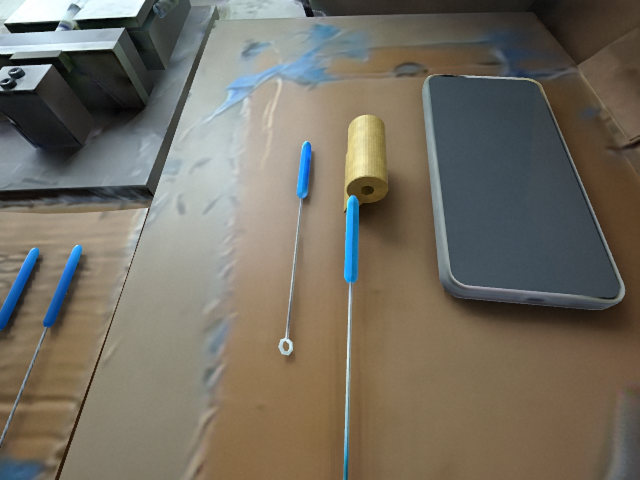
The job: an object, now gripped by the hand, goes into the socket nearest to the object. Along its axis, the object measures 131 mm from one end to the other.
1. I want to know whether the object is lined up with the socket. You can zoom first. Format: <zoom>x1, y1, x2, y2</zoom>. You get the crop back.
<zoom>300, 180, 400, 280</zoom>
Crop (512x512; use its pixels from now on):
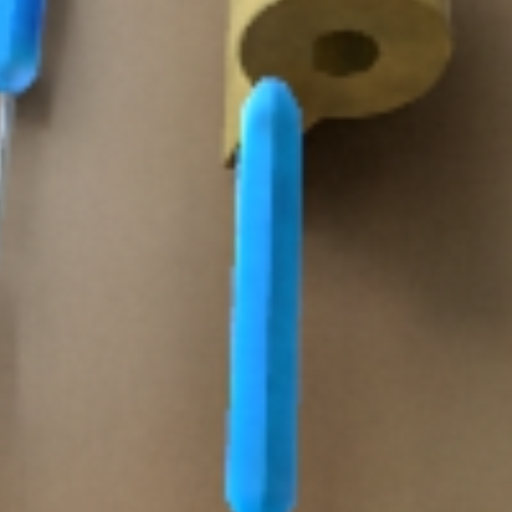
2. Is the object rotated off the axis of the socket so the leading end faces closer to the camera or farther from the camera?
closer
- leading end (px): (272, 86)
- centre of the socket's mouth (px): (343, 53)
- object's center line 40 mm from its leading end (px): (261, 468)
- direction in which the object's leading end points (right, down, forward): [0.07, -0.88, 0.47]
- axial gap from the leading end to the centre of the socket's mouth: 4.4 mm
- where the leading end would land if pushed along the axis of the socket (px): (272, 51)
